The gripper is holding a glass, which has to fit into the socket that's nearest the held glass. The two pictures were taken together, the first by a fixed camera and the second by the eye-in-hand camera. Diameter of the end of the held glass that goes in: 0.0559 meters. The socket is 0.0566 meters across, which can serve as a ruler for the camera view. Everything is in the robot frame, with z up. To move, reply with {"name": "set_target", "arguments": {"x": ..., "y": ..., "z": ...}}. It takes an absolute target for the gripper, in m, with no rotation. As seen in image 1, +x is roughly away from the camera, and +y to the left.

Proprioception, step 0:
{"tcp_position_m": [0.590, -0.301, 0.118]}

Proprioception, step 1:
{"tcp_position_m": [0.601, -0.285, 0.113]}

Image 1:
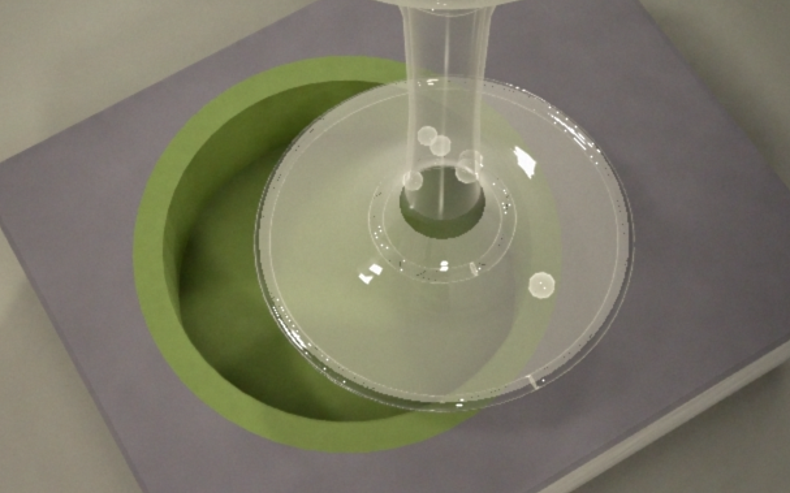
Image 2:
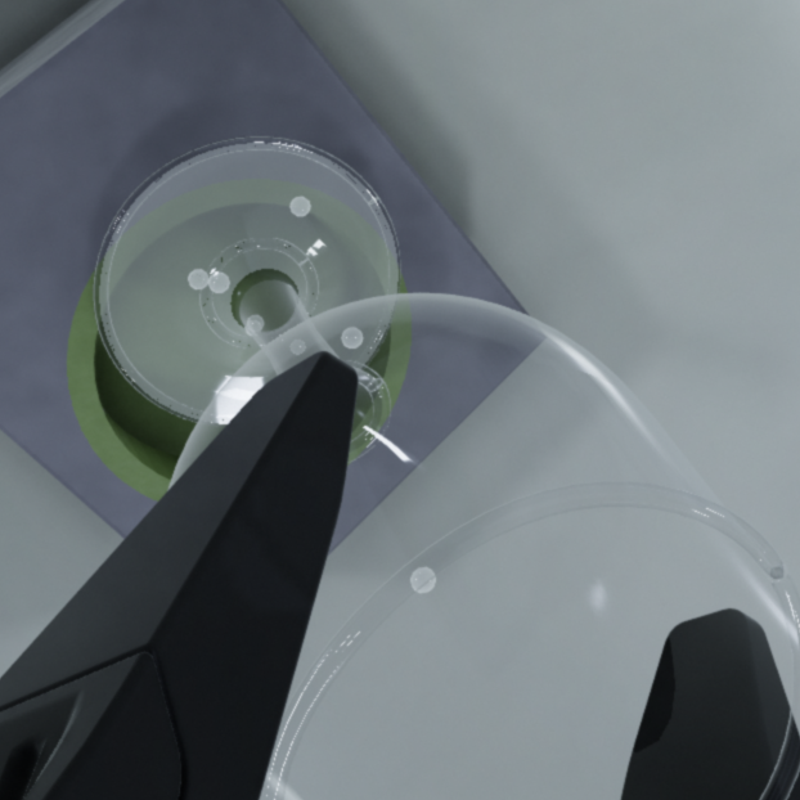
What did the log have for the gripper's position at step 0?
[0.590, -0.301, 0.118]

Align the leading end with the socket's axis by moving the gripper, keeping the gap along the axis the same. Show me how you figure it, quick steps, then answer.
Now at [0.601, -0.285, 0.113]
Move by [0.001, 0.014, 0.000]
x: 0.601 + 0.001 = 0.602
y: -0.285 + 0.014 = -0.271
z: 0.113 + 0.000 = 0.113
Answer: {"name": "set_target", "arguments": {"x": 0.602, "y": -0.271, "z": 0.113}}

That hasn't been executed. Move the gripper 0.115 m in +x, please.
{"name": "set_target", "arguments": {"x": 0.716, "y": -0.285, "z": 0.113}}
